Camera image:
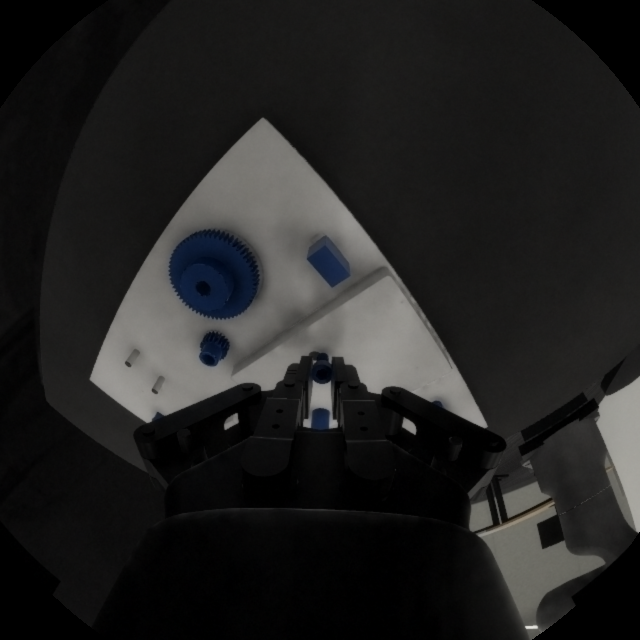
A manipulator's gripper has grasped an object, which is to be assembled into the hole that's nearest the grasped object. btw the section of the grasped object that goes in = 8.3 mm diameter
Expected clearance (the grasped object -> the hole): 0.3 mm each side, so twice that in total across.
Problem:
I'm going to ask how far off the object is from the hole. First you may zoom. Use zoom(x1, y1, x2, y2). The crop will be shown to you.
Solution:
zoom(280, 320, 380, 420)
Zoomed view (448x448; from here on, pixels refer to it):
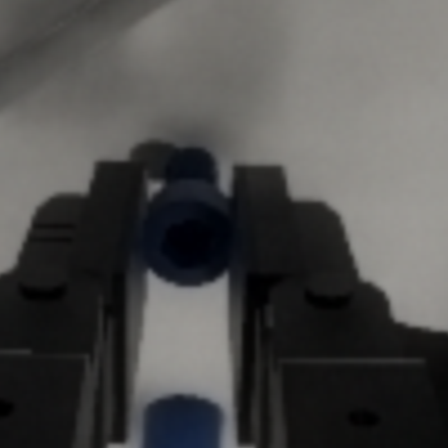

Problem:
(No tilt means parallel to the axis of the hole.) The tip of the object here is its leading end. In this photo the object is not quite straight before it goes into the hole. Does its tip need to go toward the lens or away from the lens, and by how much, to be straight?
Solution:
Toward the lens, 24°

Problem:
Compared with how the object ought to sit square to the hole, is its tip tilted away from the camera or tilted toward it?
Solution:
Away from the camera

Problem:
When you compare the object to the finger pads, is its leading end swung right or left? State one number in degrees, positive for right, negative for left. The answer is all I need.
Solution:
+1

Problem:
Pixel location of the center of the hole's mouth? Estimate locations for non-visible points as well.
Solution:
(156, 162)

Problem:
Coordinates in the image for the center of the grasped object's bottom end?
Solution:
(191, 170)

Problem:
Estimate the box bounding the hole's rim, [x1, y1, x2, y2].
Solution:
[127, 141, 184, 182]

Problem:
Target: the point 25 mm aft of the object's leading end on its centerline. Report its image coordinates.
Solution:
(186, 235)

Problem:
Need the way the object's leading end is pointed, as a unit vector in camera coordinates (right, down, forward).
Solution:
[0.03, -0.21, 0.98]

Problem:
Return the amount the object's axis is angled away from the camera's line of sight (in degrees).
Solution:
21 deg

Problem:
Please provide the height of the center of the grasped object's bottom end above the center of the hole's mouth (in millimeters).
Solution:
4.1 mm
